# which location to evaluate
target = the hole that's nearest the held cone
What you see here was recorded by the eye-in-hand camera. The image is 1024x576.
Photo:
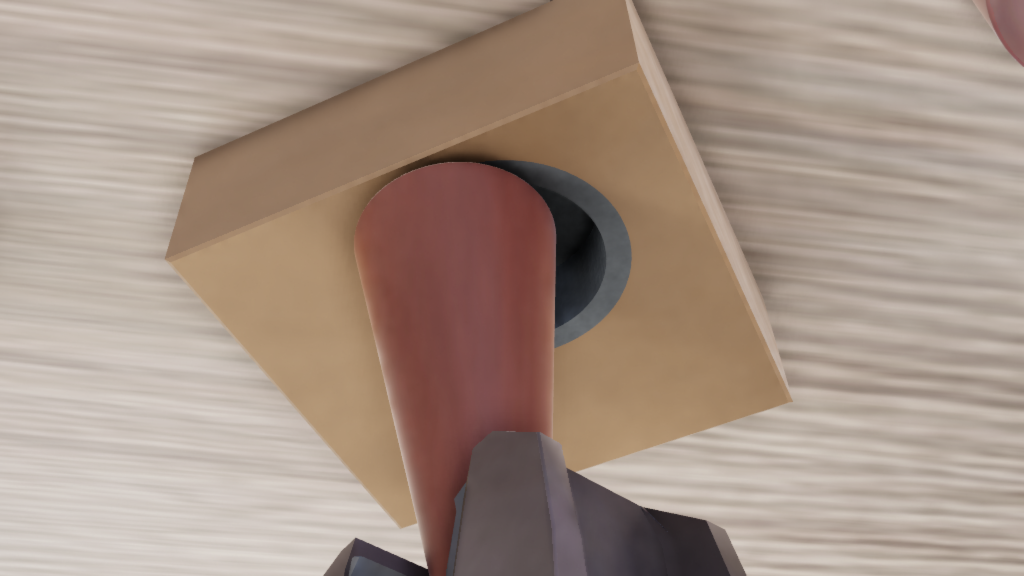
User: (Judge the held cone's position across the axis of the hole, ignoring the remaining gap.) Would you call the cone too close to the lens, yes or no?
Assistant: Yes

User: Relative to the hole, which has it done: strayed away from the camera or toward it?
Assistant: toward

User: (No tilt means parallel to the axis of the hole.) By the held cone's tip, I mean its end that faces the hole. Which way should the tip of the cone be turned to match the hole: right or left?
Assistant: Right

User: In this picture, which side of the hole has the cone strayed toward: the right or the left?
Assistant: It has strayed toward the left.
